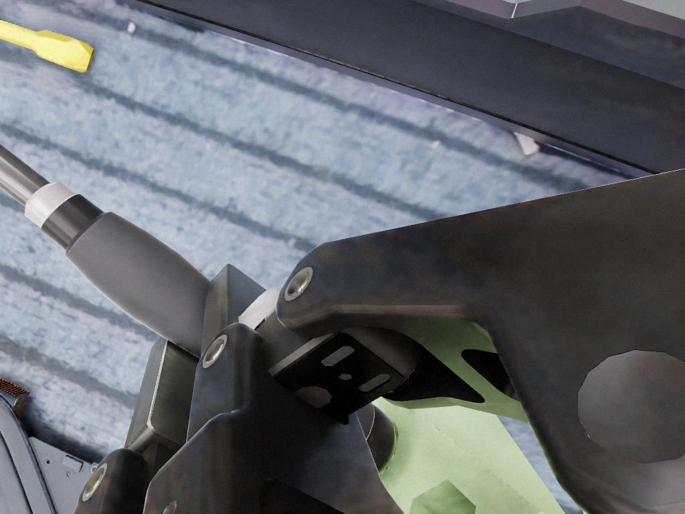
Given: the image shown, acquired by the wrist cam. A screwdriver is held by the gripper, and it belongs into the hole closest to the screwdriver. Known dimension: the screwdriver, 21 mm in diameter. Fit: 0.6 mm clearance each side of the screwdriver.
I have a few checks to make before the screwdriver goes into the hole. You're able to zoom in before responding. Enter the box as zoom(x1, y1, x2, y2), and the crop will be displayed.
zoom(320, 374, 460, 514)
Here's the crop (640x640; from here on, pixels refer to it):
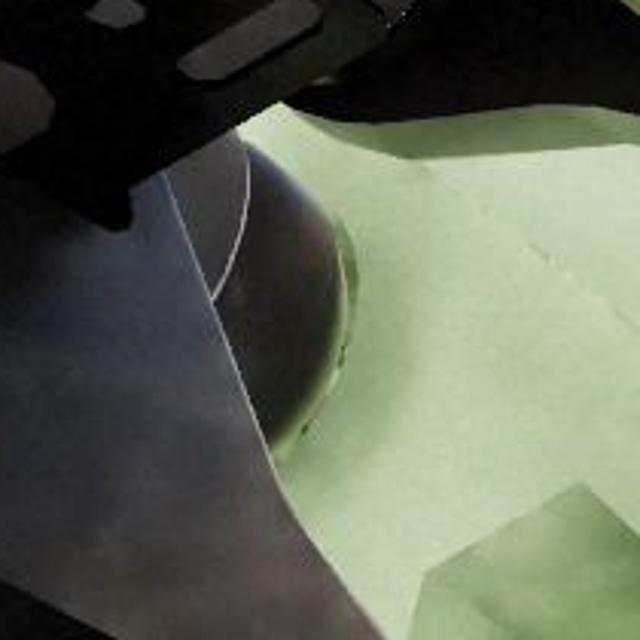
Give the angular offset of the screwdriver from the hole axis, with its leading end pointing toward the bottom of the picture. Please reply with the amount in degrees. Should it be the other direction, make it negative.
0
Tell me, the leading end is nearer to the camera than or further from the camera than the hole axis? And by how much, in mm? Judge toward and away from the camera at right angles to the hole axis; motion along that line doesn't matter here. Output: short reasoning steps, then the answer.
Leading end at [272, 371], hole at [233, 344]
Gap along the axis ≈ 2.0 mm
Pushed straight in, it lands at [293, 386]
Its miss has a component of 73.5 px nearer to the camera
Scale that way ≈ 9.52 px/mm
Offset = 73.5 / 9.52 = 7.7 mm
Answer: 7.7 mm nearer
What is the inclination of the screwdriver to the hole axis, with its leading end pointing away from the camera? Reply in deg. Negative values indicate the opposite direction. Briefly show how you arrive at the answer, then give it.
If it were straight, the screwdriver would be seen about 53° from end-on
It's seen about 55° from end-on
Its back end leans 55 - 53 = 2° further from the camera, so its leading end points nearer to the camera
Answer: -2
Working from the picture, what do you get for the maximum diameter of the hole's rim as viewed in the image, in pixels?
347
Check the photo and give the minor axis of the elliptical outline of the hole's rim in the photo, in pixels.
201
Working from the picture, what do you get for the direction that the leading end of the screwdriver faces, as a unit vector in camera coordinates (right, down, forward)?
[0.71, 0.65, 0.27]
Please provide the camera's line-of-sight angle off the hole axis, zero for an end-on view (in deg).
54
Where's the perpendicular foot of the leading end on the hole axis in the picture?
[213, 329]
